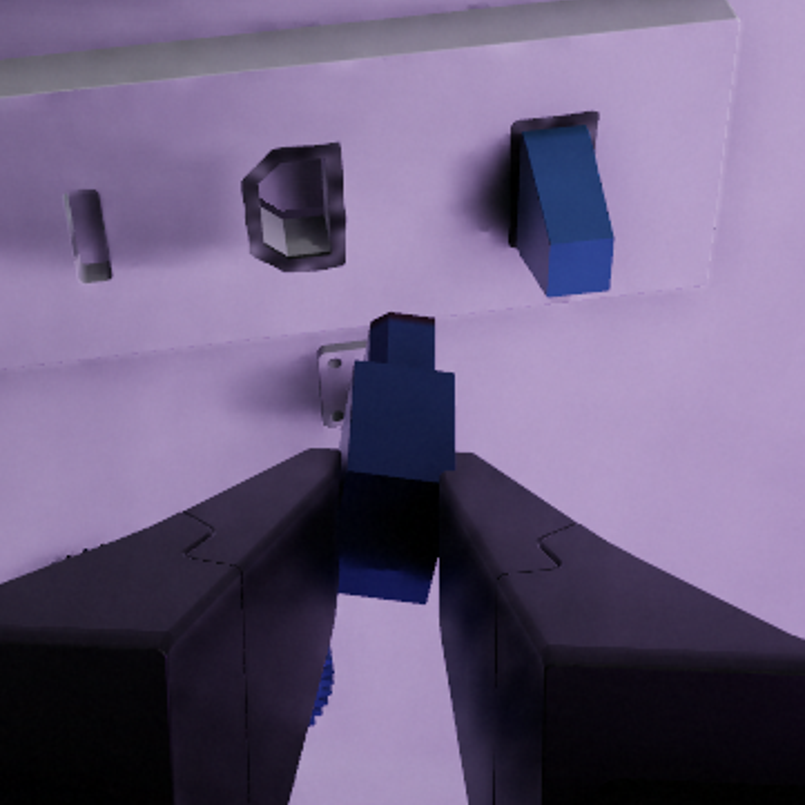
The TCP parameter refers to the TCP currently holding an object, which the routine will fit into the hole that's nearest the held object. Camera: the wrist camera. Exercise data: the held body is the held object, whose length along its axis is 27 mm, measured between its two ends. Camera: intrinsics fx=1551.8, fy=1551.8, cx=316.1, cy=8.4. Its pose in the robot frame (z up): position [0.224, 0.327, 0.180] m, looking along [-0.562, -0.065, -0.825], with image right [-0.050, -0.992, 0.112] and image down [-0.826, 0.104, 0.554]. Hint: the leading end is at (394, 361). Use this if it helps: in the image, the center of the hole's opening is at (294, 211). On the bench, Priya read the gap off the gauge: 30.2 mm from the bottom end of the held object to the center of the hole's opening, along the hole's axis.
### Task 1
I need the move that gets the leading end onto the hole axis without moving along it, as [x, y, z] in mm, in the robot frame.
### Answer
[-0.4, 9.5, 0.0]
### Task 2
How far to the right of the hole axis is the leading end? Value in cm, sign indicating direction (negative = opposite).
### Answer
0.95
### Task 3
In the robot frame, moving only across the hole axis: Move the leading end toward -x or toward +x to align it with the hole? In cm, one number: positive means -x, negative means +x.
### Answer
0.04
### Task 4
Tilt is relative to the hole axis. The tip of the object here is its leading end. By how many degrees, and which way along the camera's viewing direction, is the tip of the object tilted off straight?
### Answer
2° away from the camera
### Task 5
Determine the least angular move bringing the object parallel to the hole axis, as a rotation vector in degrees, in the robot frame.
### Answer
[10, -1, 0]
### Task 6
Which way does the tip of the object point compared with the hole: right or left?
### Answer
Right
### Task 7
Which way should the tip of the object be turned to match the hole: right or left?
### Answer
Left
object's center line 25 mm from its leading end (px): (388, 527)
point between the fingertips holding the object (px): (401, 478)
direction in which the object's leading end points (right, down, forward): [0.07, -0.55, 0.83]
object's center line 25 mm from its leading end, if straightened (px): (429, 527)
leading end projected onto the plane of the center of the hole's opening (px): (361, 201)
